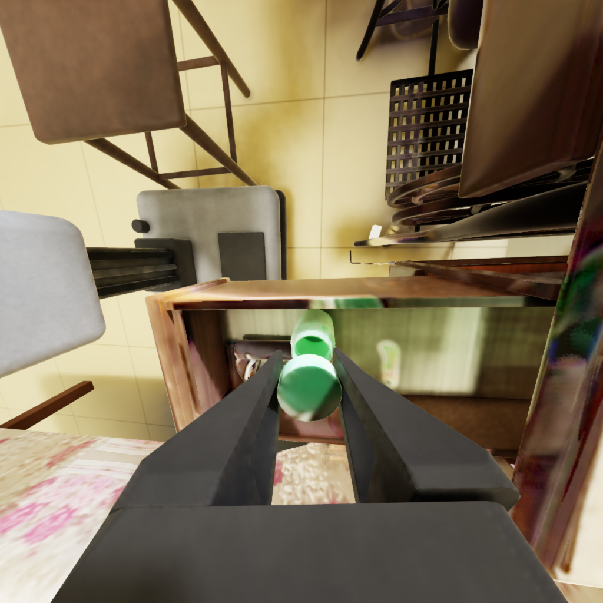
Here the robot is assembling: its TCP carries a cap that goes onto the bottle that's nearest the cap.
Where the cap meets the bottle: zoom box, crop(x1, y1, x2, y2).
crop(230, 310, 350, 430)
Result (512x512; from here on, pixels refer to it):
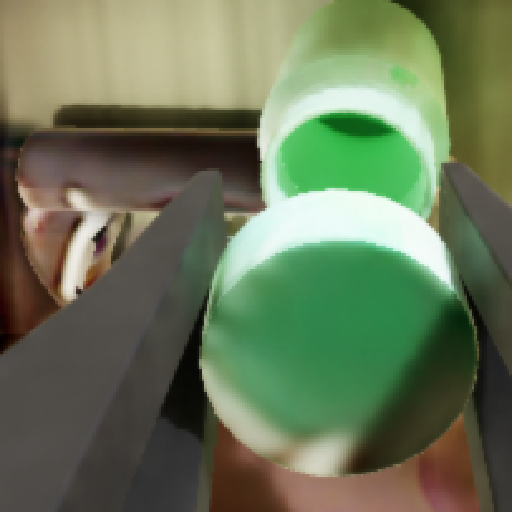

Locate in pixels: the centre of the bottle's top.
(346, 185)

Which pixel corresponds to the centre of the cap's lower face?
(335, 300)

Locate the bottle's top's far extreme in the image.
(336, 262)

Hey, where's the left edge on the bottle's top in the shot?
(259, 171)

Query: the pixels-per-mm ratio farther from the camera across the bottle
6.4

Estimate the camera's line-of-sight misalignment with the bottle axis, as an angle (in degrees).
29

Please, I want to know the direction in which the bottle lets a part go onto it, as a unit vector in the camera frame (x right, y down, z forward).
[0.12, -0.24, 0.96]

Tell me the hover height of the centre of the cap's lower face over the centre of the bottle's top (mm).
21.4

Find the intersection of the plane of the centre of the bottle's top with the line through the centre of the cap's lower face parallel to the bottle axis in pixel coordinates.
(348, 206)

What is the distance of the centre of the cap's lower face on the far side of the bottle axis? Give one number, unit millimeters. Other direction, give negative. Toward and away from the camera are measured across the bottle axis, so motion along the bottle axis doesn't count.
3.2

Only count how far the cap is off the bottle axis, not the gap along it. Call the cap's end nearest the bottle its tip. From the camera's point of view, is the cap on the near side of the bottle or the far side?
The far side.

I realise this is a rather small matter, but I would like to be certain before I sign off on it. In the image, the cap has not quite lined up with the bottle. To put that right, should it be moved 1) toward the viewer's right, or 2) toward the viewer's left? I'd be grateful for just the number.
2

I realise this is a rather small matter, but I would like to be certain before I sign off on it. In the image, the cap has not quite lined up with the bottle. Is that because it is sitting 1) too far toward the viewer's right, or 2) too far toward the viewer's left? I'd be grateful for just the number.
1

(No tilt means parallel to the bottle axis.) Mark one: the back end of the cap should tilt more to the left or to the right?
left

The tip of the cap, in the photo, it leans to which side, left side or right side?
left
